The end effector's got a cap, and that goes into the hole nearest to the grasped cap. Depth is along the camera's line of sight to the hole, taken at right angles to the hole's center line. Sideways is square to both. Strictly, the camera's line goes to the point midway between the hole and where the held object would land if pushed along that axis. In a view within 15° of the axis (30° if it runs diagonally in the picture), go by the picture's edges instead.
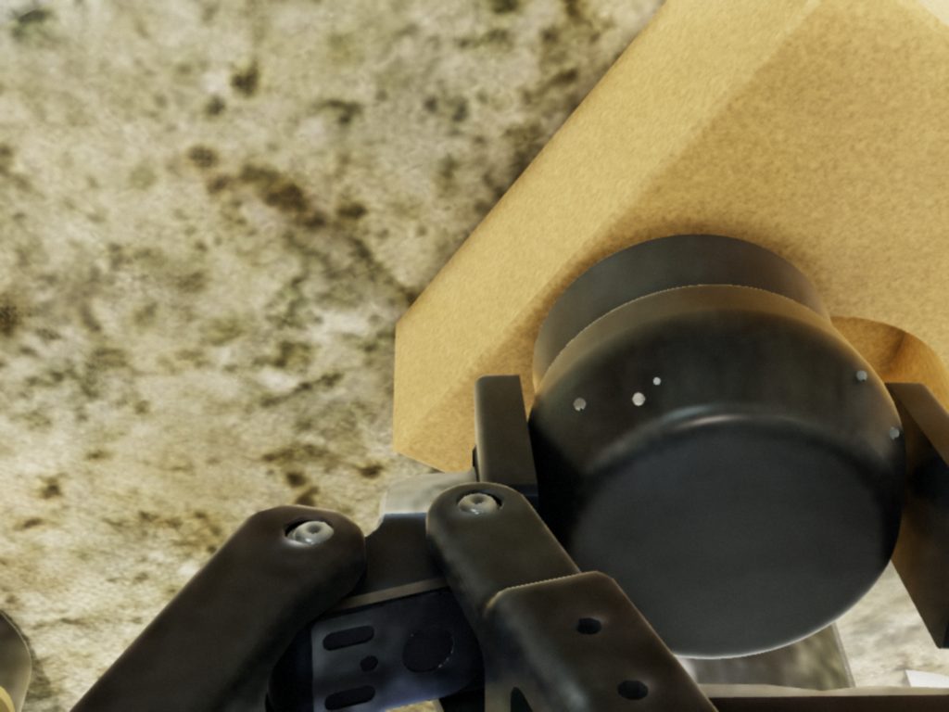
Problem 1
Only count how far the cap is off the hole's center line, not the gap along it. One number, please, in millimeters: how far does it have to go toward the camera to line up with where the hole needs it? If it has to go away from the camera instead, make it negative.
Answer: -34.0 mm
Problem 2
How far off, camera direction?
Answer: 34.0 mm too close to the camera.
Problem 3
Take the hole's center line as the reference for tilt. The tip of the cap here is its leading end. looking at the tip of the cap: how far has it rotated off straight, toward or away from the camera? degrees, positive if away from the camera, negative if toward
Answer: +9°
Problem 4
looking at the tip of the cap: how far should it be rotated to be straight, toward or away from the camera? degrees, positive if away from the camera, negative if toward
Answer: -9°
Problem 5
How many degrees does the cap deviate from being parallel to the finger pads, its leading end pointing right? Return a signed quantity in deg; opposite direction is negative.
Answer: 0
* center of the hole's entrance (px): (793, 434)
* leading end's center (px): (681, 364)
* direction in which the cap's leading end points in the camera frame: [0.02, -0.56, 0.83]
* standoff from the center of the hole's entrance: 9.1 mm
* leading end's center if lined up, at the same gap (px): (805, 471)
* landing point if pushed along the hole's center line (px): (672, 327)
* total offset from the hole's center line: 37.0 mm
